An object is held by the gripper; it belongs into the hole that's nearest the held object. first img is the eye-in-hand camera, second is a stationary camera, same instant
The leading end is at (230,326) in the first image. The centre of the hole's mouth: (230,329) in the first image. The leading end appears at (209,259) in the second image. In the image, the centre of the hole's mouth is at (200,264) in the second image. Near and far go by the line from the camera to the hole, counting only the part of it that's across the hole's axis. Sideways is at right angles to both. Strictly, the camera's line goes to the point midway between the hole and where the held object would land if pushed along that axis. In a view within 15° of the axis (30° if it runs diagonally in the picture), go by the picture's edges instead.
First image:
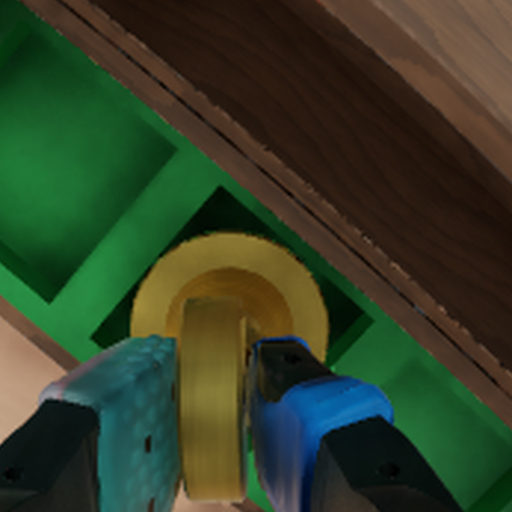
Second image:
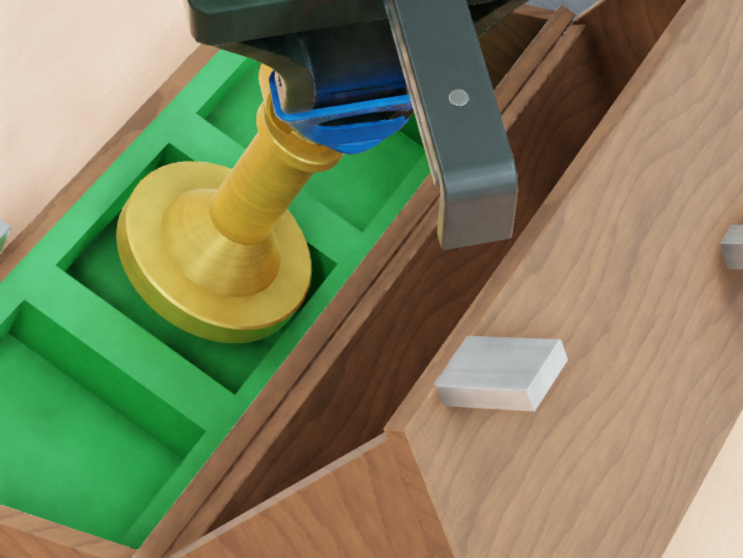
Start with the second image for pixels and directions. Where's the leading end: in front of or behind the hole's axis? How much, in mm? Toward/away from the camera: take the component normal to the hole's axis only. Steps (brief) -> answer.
The second image: leading end at (209,259), hole at (200,264)
The first image: leading end at (230,326), hole at (230,329)
Let g be the gap along the axis, d the offset away from the second image's camera, and s the offset to the right in the second image
s ≈ 1.0 mm
In the second image it looks 1.8 mm out along the axis: 0.64 g + 0.77 d = 1.8
In the first image it looks -0.2 mm across the axis (right is positive): -0.92 d + 0.4 s = -0.2
Solving: g = 2.0 mm, d = 0.7 mm
Answer: 0.7 mm behind
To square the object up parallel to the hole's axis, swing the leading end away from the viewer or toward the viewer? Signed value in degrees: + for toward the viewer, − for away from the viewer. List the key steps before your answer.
Leading end at (209,259)
30 mm back along its center line: (271,172)
If it were straight, that would be at (259,170)
The difference has a component of 4.7 px away from the viewer
At about 3.87 px/mm, that's 4.7 / 3.87 = 1.2 mm
Its back end leans asin(1.2 / 30) = 2° that way, so its leading end points toward the viewer
Answer: -2
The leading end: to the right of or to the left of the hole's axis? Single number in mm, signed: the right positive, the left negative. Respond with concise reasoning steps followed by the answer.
Leading end at (209,259), hole at (200,264)
Gap along the axis ≈ 2.0 mm
Pushed straight in, it lands at (206,264)
Its miss has a component of 4.8 px to the right
Scale that way ≈ 5.01 px/mm
Offset = 4.8 / 5.01 = 1.0 mm
Answer: +1.0
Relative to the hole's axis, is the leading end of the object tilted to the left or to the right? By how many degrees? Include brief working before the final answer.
Leading end at (209,259)
30 mm back along its center line: (271,172)
If it were straight, that would be at (259,170)
The difference has a component of 12.1 px to the right
At about 5.27 px/mm, that's 12.1 / 5.27 = 2.3 mm
Its back end leans asin(2.3 / 30) = 4° that way, so its leading end points to the left
Answer: 4 deg left
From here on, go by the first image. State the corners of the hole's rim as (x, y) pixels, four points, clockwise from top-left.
(219,182), (376,320), (240,463), (87,338)
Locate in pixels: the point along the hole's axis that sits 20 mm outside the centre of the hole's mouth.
(226,356)
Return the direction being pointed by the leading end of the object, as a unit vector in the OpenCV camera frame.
[0.03, -0.19, 0.98]
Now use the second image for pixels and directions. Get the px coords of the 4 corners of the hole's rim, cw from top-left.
(168,141), (339,263), (235,396), (53,265)
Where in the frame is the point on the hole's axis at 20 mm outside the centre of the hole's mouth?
(233,206)
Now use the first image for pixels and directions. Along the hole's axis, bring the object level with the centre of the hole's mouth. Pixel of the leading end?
(230,323)
